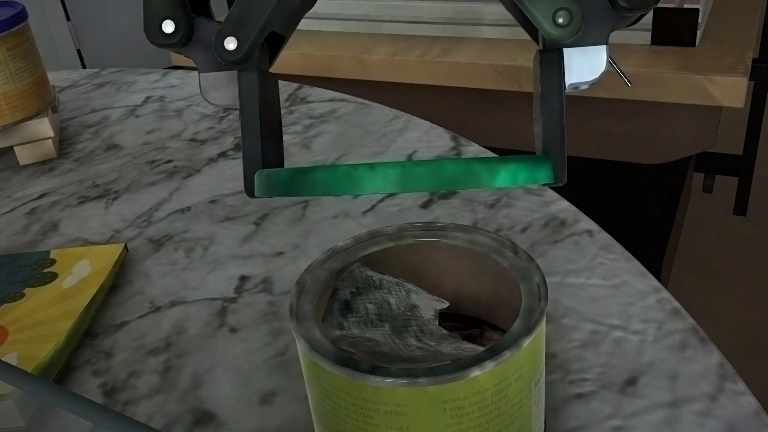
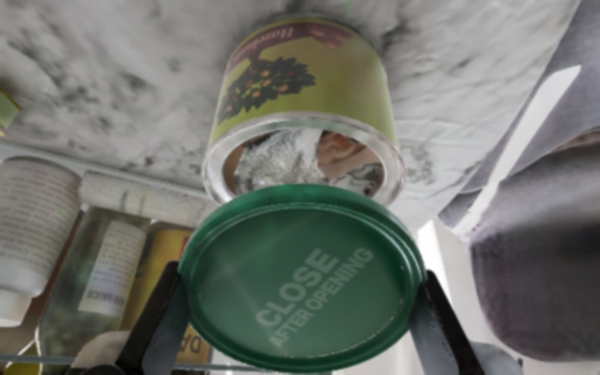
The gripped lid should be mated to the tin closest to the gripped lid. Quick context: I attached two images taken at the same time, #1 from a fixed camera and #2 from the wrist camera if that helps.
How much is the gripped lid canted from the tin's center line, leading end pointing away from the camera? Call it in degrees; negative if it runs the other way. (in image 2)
27
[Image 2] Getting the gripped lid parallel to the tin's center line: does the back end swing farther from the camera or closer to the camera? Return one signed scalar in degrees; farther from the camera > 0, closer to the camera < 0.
27
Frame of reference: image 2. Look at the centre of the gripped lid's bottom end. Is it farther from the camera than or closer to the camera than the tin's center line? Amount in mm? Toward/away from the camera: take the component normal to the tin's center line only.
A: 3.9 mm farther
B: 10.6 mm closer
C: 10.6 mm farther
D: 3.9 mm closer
A
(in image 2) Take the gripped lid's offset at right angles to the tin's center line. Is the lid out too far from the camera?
Yes
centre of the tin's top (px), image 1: (416, 288)
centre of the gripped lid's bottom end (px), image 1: (404, 188)
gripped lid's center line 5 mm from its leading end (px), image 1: (403, 171)
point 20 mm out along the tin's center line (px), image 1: (410, 238)
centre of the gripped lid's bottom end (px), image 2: (301, 287)
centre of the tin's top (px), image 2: (302, 189)
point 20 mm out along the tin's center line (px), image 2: (302, 232)
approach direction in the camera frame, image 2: [0.02, -0.84, 0.54]
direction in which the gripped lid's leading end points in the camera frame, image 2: [0.00, -0.50, 0.87]
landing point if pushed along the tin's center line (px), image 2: (302, 194)
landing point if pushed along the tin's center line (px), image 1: (415, 296)
